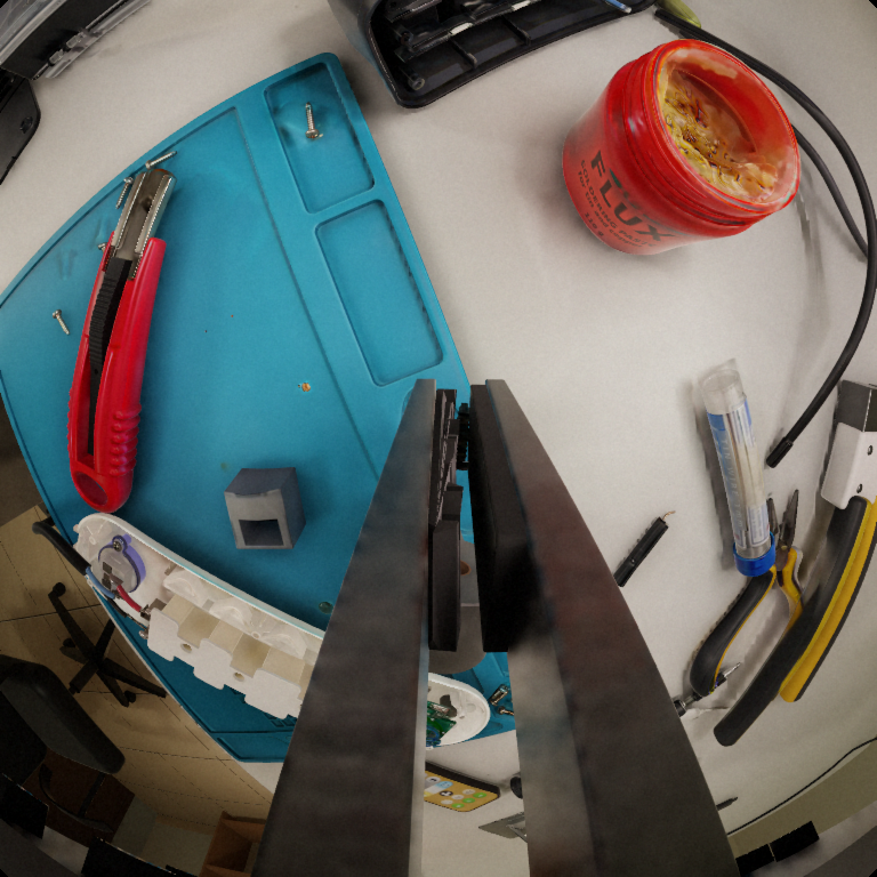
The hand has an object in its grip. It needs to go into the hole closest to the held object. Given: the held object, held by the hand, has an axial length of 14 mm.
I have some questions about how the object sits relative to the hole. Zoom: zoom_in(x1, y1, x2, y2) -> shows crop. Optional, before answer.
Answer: zoom_in(340, 360, 580, 600)
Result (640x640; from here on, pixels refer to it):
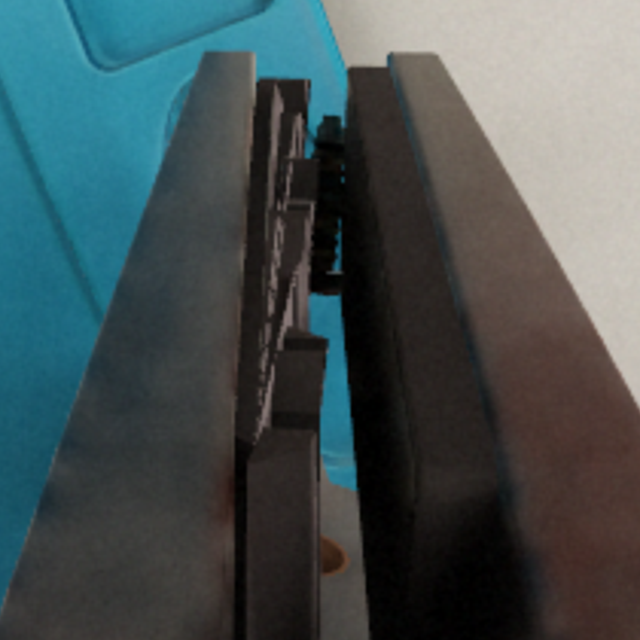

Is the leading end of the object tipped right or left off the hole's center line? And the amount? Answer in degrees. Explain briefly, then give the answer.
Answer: Leading end at (316, 294)
10 mm back along its center line: (330, 164)
If it were straight, that would be at (345, 169)
The difference has a component of 16.1 px left
At about 13.34 px/mm, that's 16.1 / 13.34 = 1.2 mm
Its tail end leans asin(1.2 / 10) = 7° that way, so its leading end points right
Answer: 7 degrees right

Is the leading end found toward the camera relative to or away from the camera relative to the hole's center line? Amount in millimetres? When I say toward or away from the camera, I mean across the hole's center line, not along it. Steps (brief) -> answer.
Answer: Leading end at (316, 294), hole at (303, 551)
Gap along the axis ≈ 20.6 mm
Pushed straight in, it lands at (261, 520)
Its miss has a component of 20.1 px away from the camera
Scale that way ≈ 6.32 px/mm
Offset = 20.1 / 6.32 = 3.2 mm
Answer: 3.2 mm away

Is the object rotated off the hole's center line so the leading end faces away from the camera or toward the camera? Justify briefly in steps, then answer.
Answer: If it were straight, the object would be seen about 71° from end-on
It's seen about 84° from end-on
Its tail end leans 84 - 71 = 13° away from the camera, so its leading end points toward the camera
Answer: Toward

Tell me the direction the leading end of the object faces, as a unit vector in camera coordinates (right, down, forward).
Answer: [-0.11, 0.99, 0.03]

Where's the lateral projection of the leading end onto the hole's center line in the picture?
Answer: (364, 320)
